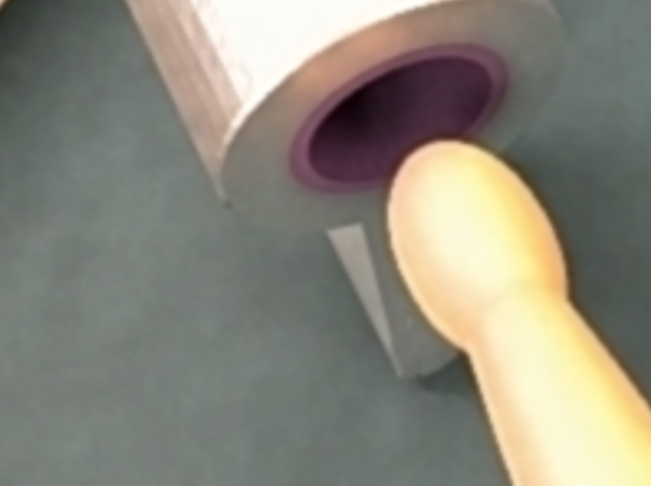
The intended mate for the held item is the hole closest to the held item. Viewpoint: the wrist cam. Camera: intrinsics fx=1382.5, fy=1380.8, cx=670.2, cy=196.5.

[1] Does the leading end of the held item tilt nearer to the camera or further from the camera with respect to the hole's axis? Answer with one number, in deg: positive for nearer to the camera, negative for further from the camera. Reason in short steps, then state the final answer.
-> If it were straight, the held item would be seen about 63° from end-on
It's seen about 54° from end-on
Its tail end leans 63 - 54 = 9° nearer to the camera, so its leading end points further from the camera
So: -9
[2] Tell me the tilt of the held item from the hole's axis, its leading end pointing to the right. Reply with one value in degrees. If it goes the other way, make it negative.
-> 0
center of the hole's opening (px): (402, 121)
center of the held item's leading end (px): (427, 157)
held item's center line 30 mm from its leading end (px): (570, 422)
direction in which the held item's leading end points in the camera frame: [-0.47, -0.73, 0.50]
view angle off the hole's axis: 61°
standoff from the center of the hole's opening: 4.3 mm
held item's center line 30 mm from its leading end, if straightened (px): (582, 438)
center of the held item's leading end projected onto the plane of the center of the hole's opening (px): (407, 121)
